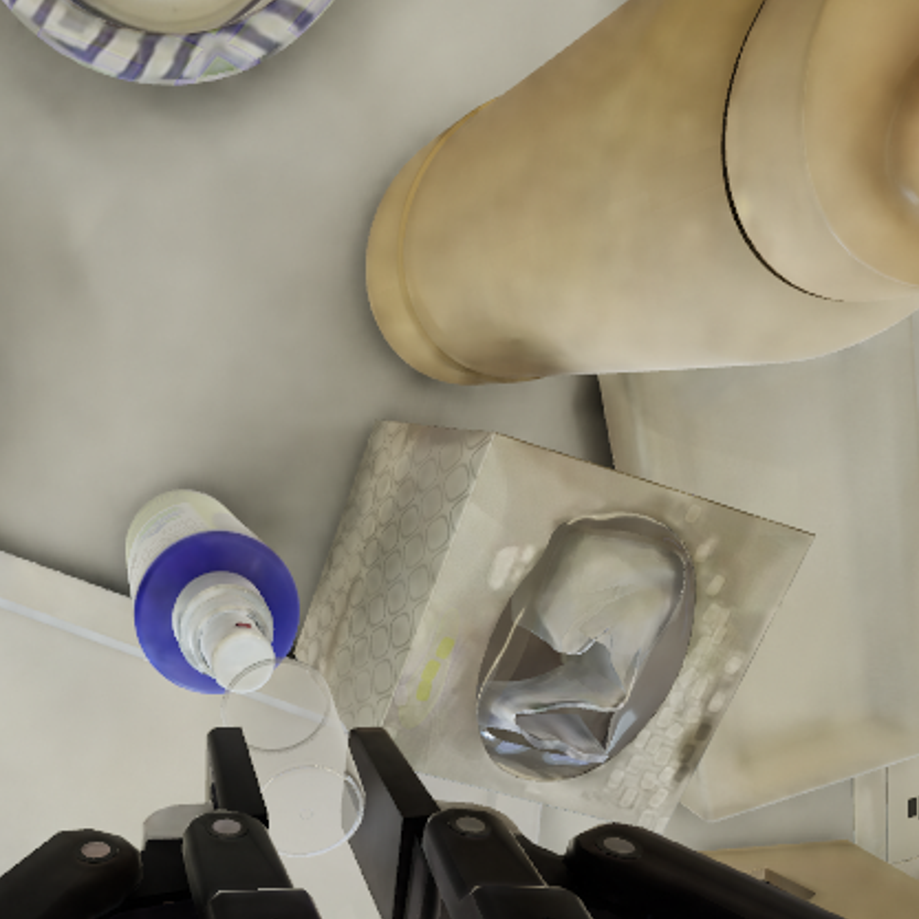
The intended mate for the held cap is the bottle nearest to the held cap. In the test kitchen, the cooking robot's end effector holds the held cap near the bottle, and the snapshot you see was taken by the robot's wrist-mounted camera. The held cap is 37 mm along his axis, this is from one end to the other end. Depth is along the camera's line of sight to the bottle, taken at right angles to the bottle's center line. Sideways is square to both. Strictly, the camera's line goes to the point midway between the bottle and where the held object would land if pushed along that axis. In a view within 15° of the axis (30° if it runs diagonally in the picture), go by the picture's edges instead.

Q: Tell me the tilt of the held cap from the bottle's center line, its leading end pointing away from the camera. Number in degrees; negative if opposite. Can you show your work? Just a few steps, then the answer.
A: Leading end at [275, 706]
30 mm back along its center line: [299, 790]
If it were straight, that would be at [305, 759]
The difference has a component of 26.3 px further from the camera
At about 5.06 px/mm, that's 26.3 / 5.06 = 5.2 mm
Its rear end leans asin(5.2 / 30) = 10° that way, so its leading end points nearer to the camera
Answer: -10
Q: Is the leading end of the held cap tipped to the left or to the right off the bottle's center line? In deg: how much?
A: Right, 7°
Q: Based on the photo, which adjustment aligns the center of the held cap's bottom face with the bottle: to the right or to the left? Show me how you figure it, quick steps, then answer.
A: Leading end at [275, 706], bottle at [243, 663]
Gap along the axis ≈ 37.2 mm
Pushed straight on, it lands at [249, 659]
Its miss has a component of 7.0 px to the right
Scale that way ≈ 4.06 px/mm
Offset = 7.0 / 4.06 = 1.7 mm
Answer: Left
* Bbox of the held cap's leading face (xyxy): [221, 657, 330, 752]
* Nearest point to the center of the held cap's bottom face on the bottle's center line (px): [268, 711]
